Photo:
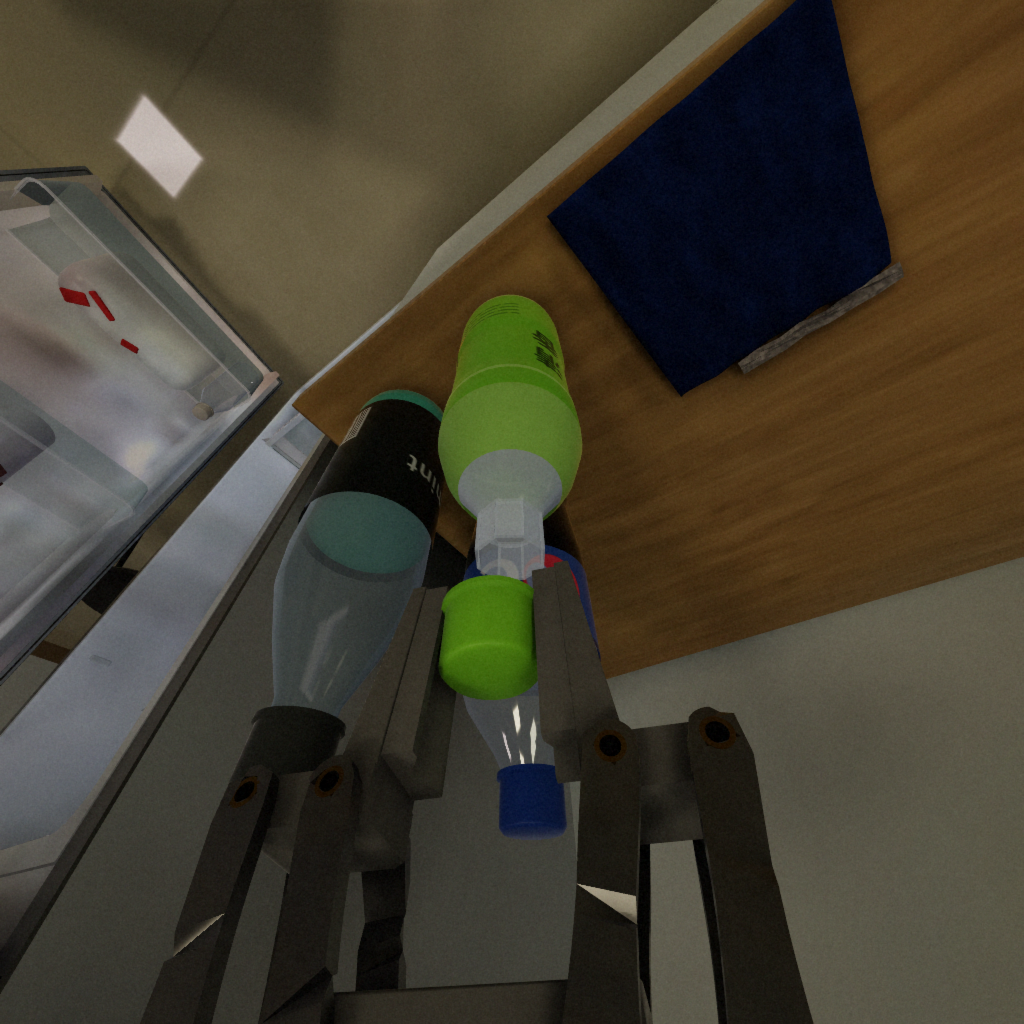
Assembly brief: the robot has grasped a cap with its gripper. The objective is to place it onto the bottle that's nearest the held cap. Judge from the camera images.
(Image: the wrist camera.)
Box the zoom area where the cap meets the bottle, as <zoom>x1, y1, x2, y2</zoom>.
<zoom>410, 470, 640, 700</zoom>
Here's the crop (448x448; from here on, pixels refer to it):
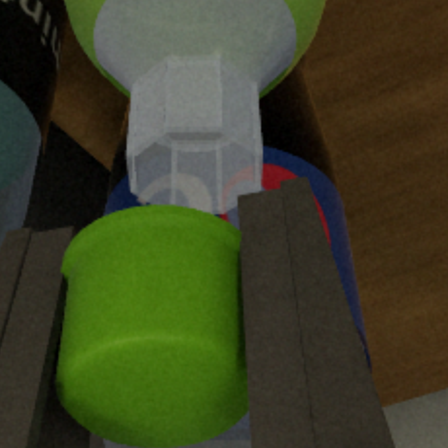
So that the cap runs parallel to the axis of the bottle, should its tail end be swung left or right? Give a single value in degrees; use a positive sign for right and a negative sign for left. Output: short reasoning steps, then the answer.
Leading end at x=160, y=274
20 mm back along its center line: x=159, y=382
If it were straight, that would be at x=156, y=388
The difference has a component of 2.5 px right
At about 6.78 px/mm, that's 2.5 / 6.78 = 0.4 mm
Its tail end leans asin(0.4 / 20) = 1° that way, so its leading end points left
Answer: -1
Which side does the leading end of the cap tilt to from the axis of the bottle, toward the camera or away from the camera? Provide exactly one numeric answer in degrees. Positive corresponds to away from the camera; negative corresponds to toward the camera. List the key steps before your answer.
If it were straight, the cap would be seen about 56° from end-on
It's seen about 51° from end-on
Its tail end leans 56 - 51 = 5° toward the camera, so its leading end points away from the camera
Answer: 5
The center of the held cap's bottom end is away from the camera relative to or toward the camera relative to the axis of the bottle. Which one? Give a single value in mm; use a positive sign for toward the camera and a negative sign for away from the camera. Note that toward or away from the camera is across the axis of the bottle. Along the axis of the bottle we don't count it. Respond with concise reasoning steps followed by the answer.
Leading end at x=160, y=274, bottle at x=195, y=173
Gap along the axis ≈ 22.0 mm
Pushed straight on, it lands at x=164, y=174
Its miss has a component of 1.1 px away from the camera
Scale that way ≈ 3.54 px/mm
Offset = 1.1 / 3.54 = 0.3 mm
Answer: -0.3
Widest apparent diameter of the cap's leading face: 197 px
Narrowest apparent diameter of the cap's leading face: 128 px
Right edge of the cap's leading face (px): x=259, y=274
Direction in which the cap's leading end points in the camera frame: [-0.02, -0.60, 0.80]
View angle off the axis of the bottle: 49°
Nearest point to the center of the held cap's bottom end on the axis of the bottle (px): x=195, y=273
